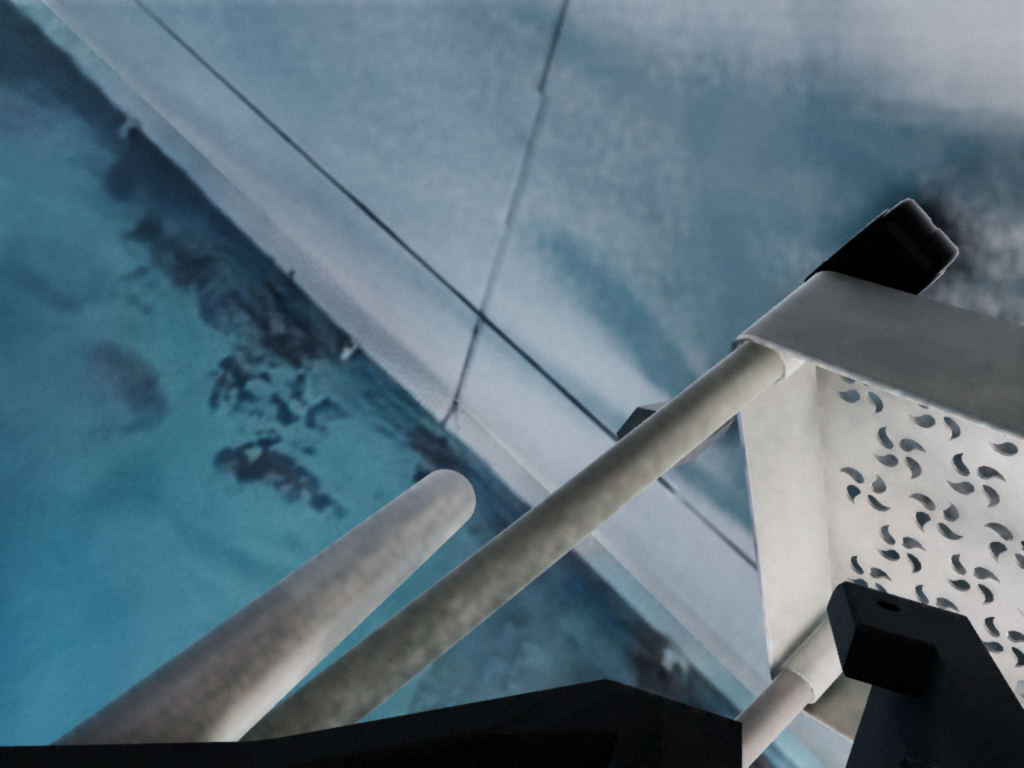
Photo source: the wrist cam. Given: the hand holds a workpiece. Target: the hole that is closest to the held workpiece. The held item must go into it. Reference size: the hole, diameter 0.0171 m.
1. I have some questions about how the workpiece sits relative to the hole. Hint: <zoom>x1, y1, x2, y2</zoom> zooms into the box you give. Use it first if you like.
<zoom>210, 178, 800, 768</zoom>
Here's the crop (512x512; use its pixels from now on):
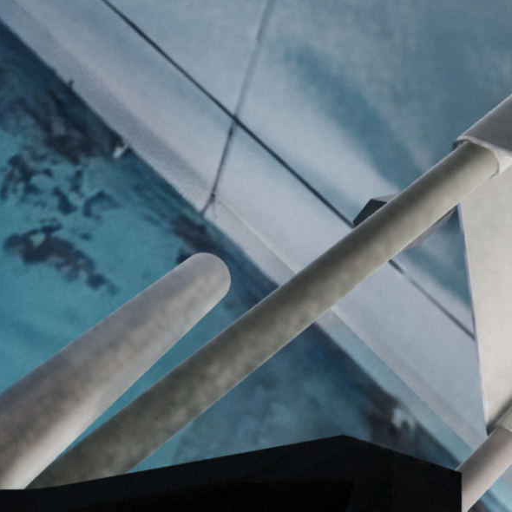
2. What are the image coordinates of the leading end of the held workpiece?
(205, 278)
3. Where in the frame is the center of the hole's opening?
(380, 227)
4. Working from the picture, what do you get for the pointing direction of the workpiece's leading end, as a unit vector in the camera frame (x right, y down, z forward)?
[0.22, -0.13, 0.97]
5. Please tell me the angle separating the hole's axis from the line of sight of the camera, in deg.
19
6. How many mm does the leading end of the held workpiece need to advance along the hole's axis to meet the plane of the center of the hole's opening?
168.5 mm
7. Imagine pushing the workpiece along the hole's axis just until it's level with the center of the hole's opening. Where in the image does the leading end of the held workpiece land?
(380, 226)
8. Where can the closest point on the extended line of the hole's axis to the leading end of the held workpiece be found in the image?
(206, 278)
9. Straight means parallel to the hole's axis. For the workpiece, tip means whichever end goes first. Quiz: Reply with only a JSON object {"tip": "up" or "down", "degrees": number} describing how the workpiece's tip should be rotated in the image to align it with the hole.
{"tip": "down", "degrees": 8}
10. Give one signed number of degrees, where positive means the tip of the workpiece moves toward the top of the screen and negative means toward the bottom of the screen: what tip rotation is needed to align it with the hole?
-8
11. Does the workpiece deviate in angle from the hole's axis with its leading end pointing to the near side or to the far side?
Far side
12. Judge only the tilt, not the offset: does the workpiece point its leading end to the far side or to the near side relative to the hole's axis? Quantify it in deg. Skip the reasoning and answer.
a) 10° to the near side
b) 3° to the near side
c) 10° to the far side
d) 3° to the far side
c
